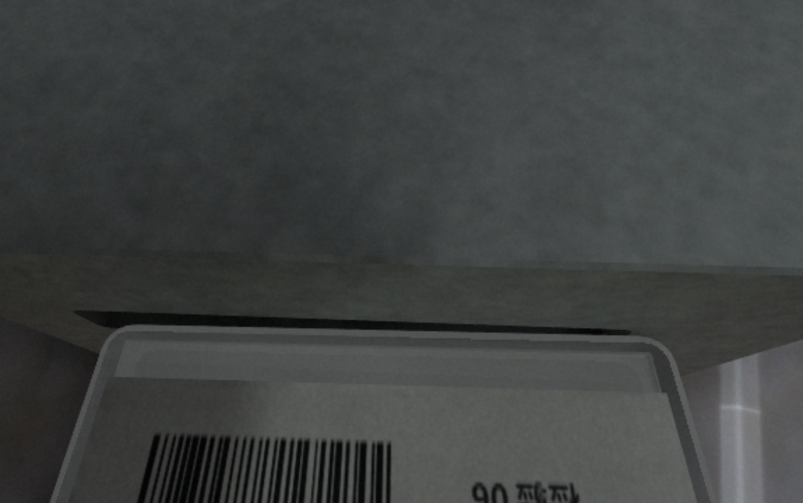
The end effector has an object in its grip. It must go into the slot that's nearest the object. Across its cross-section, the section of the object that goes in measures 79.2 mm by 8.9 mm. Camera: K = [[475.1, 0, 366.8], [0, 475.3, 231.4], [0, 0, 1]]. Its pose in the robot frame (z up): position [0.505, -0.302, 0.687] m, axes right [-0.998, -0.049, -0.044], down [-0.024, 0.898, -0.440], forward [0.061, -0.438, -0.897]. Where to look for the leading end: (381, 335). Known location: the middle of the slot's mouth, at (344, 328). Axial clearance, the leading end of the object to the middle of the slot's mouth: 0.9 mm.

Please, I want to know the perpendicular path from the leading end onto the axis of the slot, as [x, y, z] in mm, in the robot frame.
[5.6, 0.0, -0.4]
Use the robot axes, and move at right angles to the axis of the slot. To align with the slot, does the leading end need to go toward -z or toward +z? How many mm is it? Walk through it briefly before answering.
Move to the right ≈ -5.6 mm, along [-1.00, 0.00, -0.07]
Move further from the camera ≈ 0.8 mm, along [0.07, 0.00, -1.00]
z: -5.6 × -0.07 + 0.8 × -1.0 = -0.4 mm
Answer: -z, 0.4 mm
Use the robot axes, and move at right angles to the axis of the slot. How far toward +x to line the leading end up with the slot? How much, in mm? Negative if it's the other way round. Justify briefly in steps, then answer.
Move to the right ≈ -5.6 mm, along [-1.00, 0.00, -0.07]
Move further from the camera ≈ 0.8 mm, along [0.07, 0.00, -1.00]
x: -5.6 × -1.0 + 0.8 × 0.07 = 5.7 mm
Answer: 5.7
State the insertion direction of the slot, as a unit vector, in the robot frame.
[0.00, -1.00, 0.00]
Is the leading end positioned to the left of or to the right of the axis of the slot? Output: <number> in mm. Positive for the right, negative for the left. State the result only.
5.6
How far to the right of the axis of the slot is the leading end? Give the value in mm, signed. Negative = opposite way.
5.6
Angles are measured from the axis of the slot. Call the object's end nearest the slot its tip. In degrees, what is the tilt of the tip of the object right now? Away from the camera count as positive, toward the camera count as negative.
+5°
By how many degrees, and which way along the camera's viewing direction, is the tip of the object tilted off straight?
5° away from the camera
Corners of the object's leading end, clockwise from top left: (115, 318), (665, 332), (637, 352), (142, 337)
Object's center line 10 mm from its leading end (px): (379, 406)
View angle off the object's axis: 71°
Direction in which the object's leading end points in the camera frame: [0.04, -0.85, 0.52]
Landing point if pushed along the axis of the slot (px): (381, 329)
